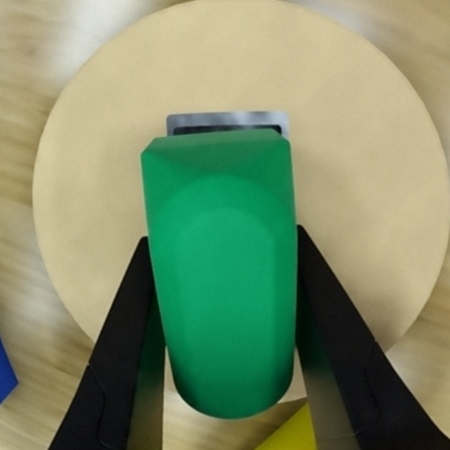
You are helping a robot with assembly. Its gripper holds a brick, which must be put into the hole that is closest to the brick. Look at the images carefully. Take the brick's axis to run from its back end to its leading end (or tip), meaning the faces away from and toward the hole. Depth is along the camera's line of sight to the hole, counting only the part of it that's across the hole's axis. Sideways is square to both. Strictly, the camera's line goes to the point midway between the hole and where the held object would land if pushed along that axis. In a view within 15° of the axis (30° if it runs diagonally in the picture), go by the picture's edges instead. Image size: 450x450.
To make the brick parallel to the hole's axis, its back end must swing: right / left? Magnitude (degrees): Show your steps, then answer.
Leading end at (222, 247)
30 mm back along its center line: (228, 305)
If it were straight, that would be at (201, 294)
The difference has a component of 29.0 px right
At about 4.76 px/mm, that's 29.0 / 4.76 = 6.1 mm
Its back end leans asin(6.1 / 30) = 12° that way, so its leading end points left
So: 12° left

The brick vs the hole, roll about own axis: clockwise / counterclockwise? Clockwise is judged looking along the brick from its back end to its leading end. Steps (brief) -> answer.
Across its leading end, its midline runs from (165, 252) to (278, 243)
Matched to the hole, that would run from (165, 250) to (278, 244)
So it's rolled about 2° counterclockwise
So: Counterclockwise
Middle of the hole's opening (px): (229, 228)
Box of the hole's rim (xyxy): [172, 124, 281, 320]
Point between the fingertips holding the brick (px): (214, 240)
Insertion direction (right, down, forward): [0.14, -0.34, 0.93]
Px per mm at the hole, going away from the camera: 3.0
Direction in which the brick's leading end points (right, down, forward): [-0.05, -0.42, 0.91]
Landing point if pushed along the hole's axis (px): (230, 229)
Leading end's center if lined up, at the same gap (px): (221, 246)
